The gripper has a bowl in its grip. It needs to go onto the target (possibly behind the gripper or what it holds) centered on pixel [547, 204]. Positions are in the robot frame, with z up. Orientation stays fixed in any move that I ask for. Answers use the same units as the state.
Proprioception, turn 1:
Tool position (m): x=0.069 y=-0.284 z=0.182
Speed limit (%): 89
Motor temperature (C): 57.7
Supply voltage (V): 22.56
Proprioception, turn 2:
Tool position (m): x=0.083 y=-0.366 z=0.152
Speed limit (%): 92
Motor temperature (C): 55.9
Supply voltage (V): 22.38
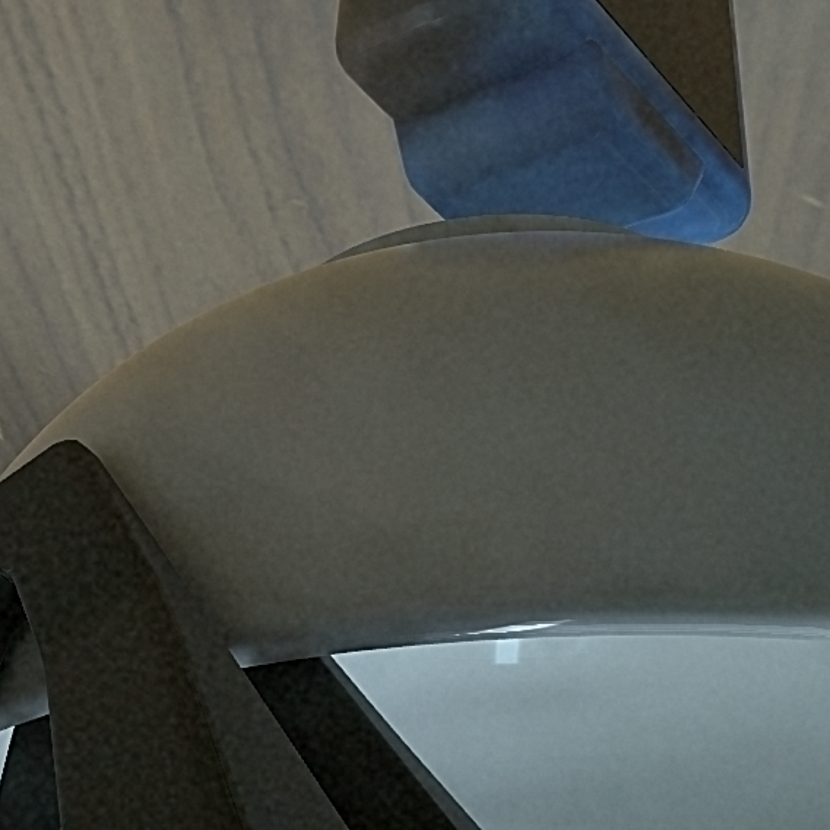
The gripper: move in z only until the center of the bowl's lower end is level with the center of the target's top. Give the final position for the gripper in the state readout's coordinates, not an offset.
x=0.083 y=-0.366 z=0.124
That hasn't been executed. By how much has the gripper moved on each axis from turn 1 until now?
x=0.014 y=-0.082 z=-0.030
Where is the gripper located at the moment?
x=0.083 y=-0.366 z=0.152
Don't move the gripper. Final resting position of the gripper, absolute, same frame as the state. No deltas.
x=0.083 y=-0.366 z=0.152
